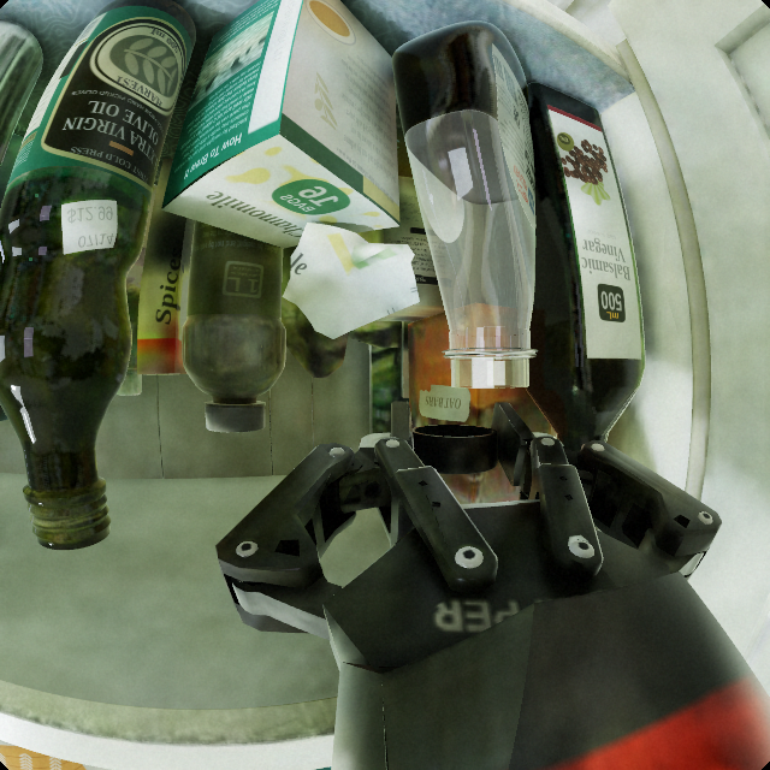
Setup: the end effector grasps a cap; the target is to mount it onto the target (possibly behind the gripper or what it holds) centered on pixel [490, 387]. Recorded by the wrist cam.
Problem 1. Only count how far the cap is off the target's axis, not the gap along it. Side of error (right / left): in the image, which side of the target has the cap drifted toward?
Left
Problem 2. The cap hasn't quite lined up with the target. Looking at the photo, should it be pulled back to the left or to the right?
It should be pulled back to the right.
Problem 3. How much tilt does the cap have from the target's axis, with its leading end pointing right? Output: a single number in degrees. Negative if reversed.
0
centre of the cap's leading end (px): [453, 429]
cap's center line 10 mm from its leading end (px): [453, 451]
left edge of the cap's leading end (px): [410, 428]
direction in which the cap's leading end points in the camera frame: [-0.01, -1.00, -0.03]
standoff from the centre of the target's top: 18.7 mm
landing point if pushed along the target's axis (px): [454, 386]
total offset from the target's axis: 15.9 mm
